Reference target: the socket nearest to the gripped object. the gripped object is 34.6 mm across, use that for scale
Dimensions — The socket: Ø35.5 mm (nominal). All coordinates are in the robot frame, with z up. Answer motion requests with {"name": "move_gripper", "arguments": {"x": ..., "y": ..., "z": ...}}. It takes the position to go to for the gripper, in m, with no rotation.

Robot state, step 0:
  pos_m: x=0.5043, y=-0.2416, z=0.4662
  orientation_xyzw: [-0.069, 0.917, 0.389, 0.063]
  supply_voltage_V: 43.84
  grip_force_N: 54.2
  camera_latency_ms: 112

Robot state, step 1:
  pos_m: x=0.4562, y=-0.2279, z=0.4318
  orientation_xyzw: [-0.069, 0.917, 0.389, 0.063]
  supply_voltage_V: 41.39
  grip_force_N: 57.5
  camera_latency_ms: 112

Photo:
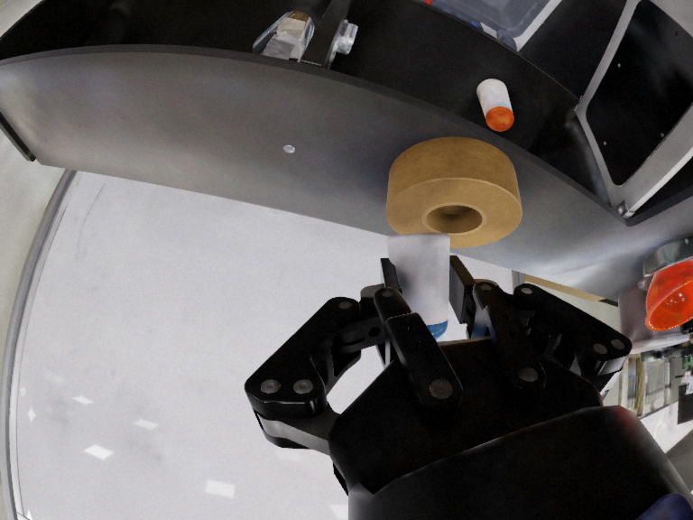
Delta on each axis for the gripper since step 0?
x=-0.0481, y=0.0137, z=-0.0344
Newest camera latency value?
112 ms
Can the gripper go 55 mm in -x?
{"name": "move_gripper", "arguments": {"x": 0.4012, "y": -0.2279, "z": 0.4318}}
